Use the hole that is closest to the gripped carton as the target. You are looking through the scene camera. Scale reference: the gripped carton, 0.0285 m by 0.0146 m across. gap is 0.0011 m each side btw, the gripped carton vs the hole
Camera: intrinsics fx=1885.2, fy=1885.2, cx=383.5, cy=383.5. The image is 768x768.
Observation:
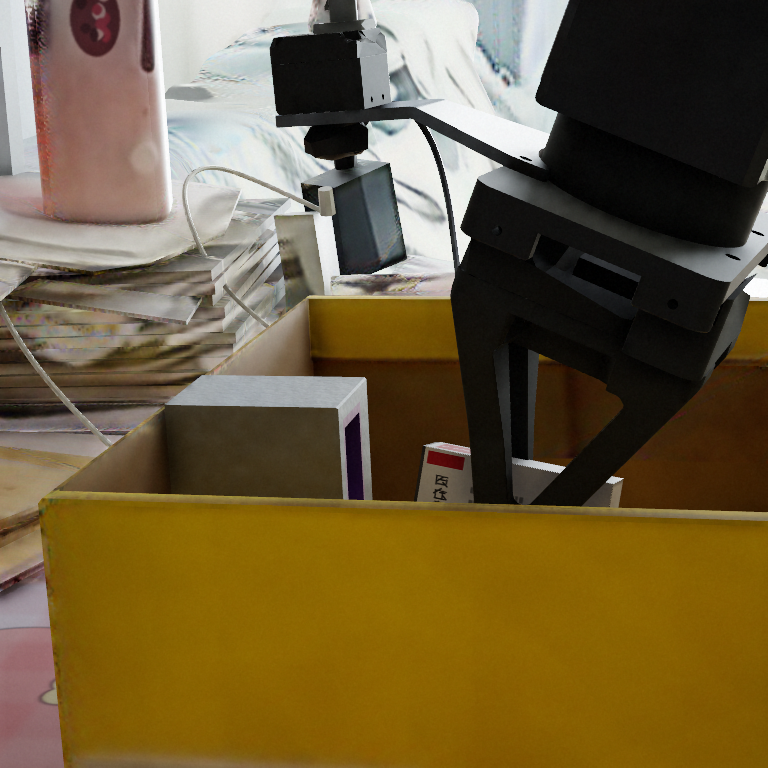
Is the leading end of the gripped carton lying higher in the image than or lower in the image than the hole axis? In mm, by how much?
lower, 5.5 mm

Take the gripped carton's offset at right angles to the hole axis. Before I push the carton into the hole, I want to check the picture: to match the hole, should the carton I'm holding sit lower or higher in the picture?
higher

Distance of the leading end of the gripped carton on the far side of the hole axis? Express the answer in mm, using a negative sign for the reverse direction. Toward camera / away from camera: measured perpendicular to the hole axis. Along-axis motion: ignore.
-5.4

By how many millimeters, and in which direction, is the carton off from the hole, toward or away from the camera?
5.4 mm toward the camera

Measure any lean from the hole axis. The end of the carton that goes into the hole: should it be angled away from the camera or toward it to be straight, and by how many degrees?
Toward the camera, 3°

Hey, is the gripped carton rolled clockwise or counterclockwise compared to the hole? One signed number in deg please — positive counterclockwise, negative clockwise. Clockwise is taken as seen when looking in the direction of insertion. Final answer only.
-12

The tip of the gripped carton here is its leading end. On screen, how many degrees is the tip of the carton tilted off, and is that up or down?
10°, up

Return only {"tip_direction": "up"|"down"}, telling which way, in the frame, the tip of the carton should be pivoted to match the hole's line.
{"tip_direction": "down"}

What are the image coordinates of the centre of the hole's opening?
(354,471)

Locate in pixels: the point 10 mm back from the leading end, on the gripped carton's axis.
(455,500)

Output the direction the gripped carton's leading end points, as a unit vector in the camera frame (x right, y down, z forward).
[-0.94, -0.18, 0.29]

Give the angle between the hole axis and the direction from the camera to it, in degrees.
76 deg

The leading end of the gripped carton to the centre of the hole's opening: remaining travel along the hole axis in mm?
20.6 mm

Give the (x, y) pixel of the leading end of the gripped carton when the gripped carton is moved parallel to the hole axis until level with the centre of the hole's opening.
(349,491)
